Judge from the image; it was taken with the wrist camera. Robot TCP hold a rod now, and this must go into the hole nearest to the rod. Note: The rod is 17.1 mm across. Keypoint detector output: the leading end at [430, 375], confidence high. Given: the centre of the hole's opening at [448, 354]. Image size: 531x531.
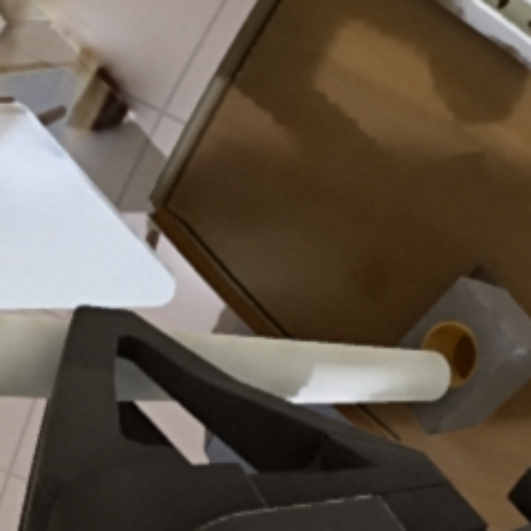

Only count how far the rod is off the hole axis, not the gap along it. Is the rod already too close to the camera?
No
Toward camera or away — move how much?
4 mm toward the camera.
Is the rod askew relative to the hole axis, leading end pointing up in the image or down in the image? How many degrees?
0 deg
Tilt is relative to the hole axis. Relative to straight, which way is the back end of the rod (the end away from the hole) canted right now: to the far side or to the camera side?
Far side
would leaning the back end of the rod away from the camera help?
no
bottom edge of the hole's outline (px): [447, 385]
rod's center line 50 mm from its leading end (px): [327, 372]
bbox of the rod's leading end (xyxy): [411, 351, 450, 400]
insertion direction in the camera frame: [0.65, 0.09, 0.76]
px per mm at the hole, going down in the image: 2.8
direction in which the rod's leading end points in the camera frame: [0.73, 0.09, 0.68]
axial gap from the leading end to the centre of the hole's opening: 5 mm
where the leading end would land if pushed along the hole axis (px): [437, 375]
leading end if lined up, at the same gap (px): [442, 354]
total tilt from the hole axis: 6 deg
